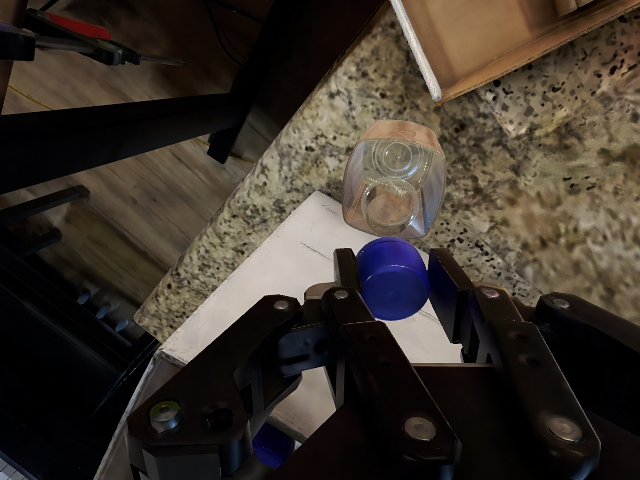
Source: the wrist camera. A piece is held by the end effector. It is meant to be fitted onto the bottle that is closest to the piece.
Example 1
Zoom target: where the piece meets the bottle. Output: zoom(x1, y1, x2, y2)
zoom(300, 150, 450, 300)
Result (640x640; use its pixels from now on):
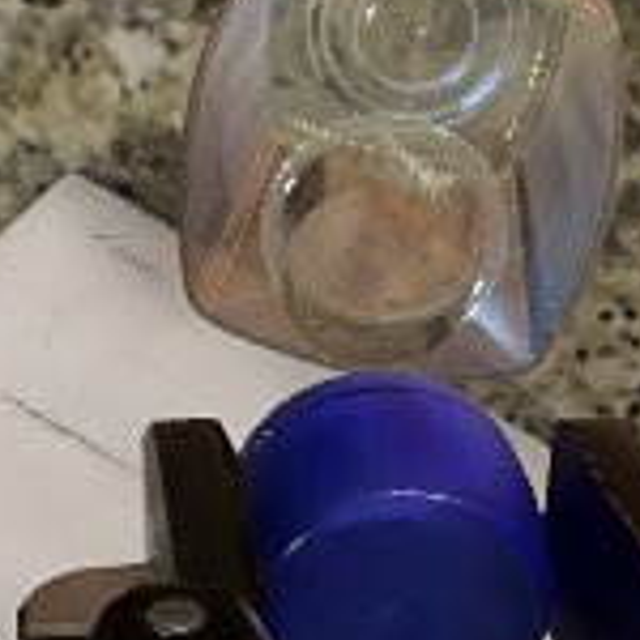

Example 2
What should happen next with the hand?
Tilt the piece's tail end 12.0° left and 8.7° toward the camera, pivoting on its leading end. Shift the piece 2.5 mm left and 10.6 mm toward the camera. Then guide it straight on.

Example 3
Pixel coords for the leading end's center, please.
[369, 489]

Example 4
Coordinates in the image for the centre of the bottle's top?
[375, 279]

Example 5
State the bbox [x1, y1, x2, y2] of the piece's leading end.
[225, 366, 514, 602]

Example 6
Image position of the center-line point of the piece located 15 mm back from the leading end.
[391, 578]

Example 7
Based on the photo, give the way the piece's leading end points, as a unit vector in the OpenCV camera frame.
[0.00, -0.52, 0.86]

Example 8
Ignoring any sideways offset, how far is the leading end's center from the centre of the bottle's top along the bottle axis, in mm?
37.0 mm

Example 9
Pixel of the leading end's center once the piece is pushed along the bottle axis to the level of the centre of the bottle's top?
[384, 363]
